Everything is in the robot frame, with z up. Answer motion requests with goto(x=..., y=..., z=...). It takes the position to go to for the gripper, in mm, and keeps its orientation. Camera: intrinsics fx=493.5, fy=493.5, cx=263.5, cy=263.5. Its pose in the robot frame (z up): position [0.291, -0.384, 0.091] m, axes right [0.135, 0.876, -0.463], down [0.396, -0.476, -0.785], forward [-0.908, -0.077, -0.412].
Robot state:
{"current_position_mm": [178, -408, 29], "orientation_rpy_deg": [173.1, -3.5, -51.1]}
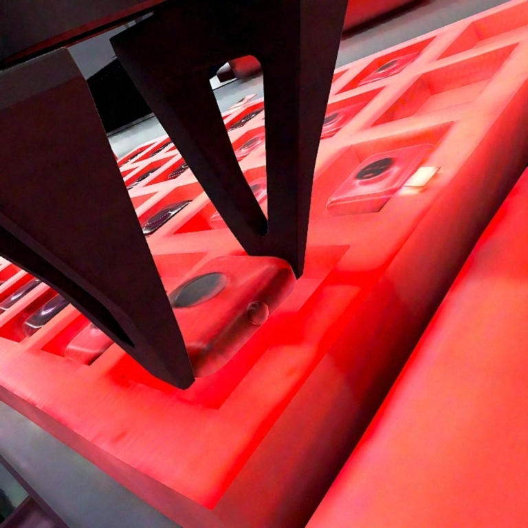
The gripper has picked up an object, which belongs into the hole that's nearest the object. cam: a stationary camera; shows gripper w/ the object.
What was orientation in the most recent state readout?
[173.1, -3.5, -51.1]

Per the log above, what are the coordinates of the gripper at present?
[178, -408, 29]

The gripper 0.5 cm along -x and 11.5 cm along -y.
goto(x=173, y=-523, z=29)
